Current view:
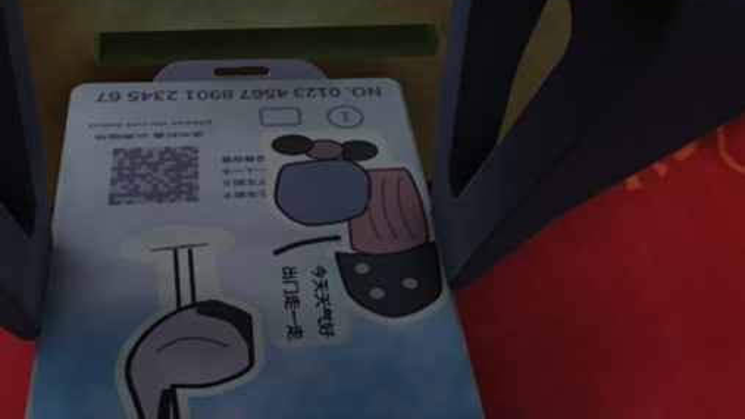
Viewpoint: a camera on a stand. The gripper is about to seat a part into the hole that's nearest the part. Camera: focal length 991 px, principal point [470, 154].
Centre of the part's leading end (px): [240, 60]

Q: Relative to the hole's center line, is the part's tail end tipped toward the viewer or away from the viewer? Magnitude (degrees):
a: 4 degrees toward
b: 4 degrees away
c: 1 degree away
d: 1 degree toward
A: a

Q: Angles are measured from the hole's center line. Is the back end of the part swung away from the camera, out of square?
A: No
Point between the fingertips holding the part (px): [253, 276]

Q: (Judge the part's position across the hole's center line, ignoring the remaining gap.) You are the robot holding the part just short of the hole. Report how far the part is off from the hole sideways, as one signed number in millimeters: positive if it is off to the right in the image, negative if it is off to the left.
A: -6.1 mm
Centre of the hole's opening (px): [273, 44]
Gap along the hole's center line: 1.1 mm

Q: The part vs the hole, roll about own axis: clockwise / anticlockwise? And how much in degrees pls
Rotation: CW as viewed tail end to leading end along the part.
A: 1 degree clockwise

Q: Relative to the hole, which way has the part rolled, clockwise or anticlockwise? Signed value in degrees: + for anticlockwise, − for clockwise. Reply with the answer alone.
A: -1

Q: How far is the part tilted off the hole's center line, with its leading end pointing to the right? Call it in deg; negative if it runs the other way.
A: 1

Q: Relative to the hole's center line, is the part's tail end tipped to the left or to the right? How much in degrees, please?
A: 1 degree left
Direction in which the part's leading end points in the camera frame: [-0.20, -0.66, 0.72]
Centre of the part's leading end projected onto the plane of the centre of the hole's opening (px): [240, 56]
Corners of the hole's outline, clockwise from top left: [89, 32], [442, 23], [437, 55], [95, 67]

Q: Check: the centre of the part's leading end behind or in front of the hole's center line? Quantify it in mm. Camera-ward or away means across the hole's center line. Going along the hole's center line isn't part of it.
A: 2.2 mm behind

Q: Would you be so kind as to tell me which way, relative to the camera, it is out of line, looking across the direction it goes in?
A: Away from the camera
